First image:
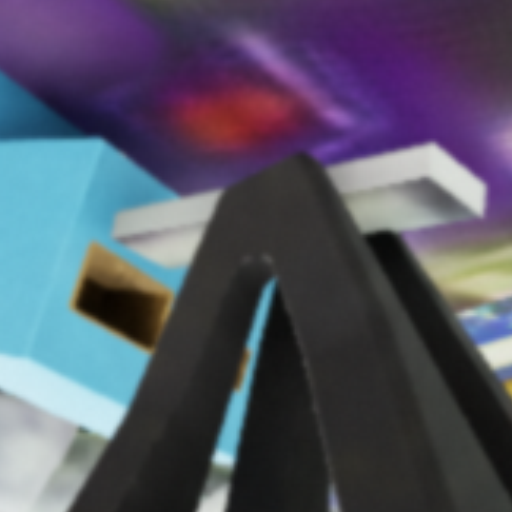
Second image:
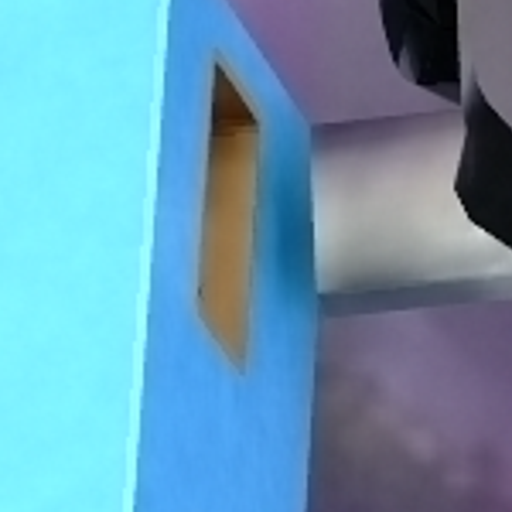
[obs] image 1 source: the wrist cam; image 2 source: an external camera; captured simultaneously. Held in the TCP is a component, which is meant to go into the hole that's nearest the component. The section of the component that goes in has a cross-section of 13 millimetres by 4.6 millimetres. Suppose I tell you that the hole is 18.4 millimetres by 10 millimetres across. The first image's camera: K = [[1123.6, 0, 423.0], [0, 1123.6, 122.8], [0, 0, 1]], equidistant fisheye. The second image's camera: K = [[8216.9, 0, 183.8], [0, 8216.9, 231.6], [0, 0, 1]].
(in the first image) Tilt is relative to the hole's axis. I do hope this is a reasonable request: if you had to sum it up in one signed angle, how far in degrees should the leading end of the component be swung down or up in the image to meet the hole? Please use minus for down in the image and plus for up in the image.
+9.2°

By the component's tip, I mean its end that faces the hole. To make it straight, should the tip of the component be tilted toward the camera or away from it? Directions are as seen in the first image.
The tip should be tilted 2.0° toward the camera.

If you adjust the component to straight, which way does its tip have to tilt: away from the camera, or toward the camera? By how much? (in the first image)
Toward the camera, 2.0 degrees

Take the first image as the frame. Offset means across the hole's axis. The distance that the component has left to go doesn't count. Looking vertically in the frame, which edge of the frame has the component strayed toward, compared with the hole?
The top edge
